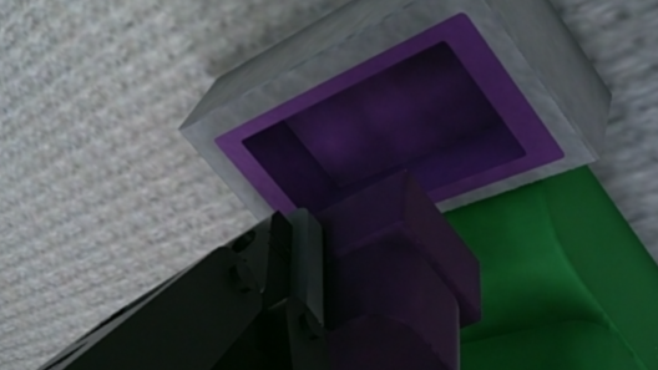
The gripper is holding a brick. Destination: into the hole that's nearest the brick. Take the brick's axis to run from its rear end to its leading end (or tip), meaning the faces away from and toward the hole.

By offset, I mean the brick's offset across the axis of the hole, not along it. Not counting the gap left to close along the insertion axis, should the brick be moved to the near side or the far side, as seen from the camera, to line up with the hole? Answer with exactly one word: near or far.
near
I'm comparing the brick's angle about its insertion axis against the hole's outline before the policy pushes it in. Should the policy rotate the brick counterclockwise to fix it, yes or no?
Yes.
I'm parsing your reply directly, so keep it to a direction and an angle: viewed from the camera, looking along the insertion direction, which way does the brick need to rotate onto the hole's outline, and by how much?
counterclockwise 2°
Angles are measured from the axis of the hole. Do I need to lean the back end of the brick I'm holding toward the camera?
No.
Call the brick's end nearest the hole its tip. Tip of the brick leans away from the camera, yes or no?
Yes
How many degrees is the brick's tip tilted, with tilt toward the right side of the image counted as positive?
-10°
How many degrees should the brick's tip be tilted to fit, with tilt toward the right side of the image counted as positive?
10°
